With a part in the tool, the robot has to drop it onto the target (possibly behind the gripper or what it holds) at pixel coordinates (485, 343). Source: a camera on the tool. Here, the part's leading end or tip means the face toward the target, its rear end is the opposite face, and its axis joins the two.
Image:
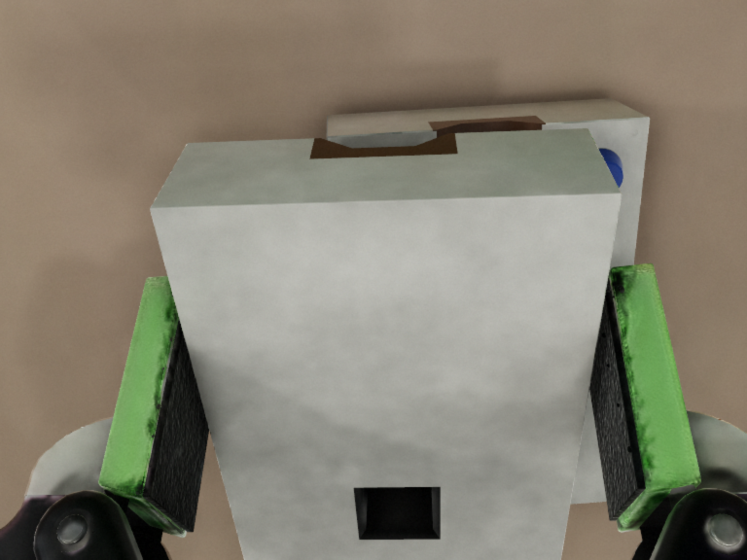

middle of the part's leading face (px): (395, 362)
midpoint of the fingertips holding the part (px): (393, 268)
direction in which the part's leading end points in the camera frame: [0.03, -0.58, 0.81]
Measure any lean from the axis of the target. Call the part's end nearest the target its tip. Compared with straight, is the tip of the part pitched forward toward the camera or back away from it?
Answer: The tip is pitched forward toward the camera.
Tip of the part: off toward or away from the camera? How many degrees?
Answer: Toward, 10°
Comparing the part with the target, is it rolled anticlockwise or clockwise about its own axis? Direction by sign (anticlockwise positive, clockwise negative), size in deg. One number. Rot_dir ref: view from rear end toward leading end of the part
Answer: 0
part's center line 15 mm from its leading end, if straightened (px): (402, 404)
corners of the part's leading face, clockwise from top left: (186, 142), (588, 127), (539, 513), (269, 515)
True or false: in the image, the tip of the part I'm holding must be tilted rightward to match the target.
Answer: False
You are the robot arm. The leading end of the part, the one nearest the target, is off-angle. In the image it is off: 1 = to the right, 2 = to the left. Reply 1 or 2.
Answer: 1
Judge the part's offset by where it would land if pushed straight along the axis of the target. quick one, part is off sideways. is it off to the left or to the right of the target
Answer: to the left
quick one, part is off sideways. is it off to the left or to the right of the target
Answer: to the left
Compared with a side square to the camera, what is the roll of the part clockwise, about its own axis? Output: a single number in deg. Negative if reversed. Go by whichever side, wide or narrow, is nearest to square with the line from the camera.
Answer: -3
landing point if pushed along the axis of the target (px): (389, 324)
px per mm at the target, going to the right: 4.4
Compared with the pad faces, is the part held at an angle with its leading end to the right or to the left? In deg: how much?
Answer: 0 degrees
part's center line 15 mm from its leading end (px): (394, 416)
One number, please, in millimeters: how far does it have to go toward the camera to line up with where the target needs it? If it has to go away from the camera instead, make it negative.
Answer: -11.6 mm
